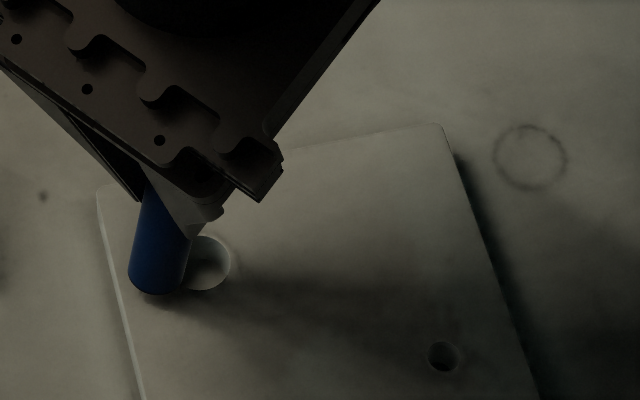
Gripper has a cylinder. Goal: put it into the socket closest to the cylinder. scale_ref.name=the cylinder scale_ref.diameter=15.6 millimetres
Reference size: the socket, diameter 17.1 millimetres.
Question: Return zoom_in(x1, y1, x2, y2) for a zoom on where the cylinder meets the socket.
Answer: zoom_in(10, 120, 290, 400)
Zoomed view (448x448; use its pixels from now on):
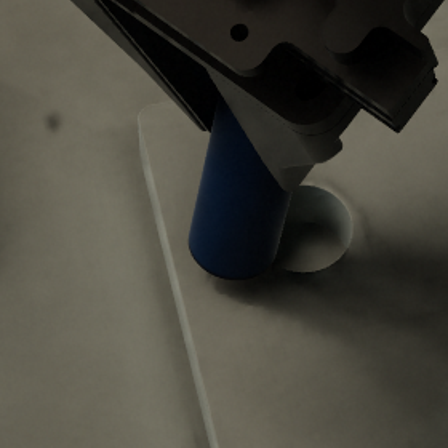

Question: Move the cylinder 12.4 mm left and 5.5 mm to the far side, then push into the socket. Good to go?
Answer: Not yet. That move goes the wrong way. Swing the cylinder's top 8 degrees left and 8 degrees to the near side, pivoting on its bottom. Shift the cylinder 12.4 mm right and 5.5 mm to the far side. Then slide it straight in.
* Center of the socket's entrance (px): (303, 228)
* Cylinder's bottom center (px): (232, 245)
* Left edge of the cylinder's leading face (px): (187, 241)
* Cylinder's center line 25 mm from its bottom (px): (252, 158)
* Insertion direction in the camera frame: [-0.08, 0.50, 0.86]
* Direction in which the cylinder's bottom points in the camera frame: [-0.21, 0.61, 0.76]
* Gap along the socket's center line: 3.4 mm
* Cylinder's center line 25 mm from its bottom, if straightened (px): (231, 176)
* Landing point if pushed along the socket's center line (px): (232, 254)
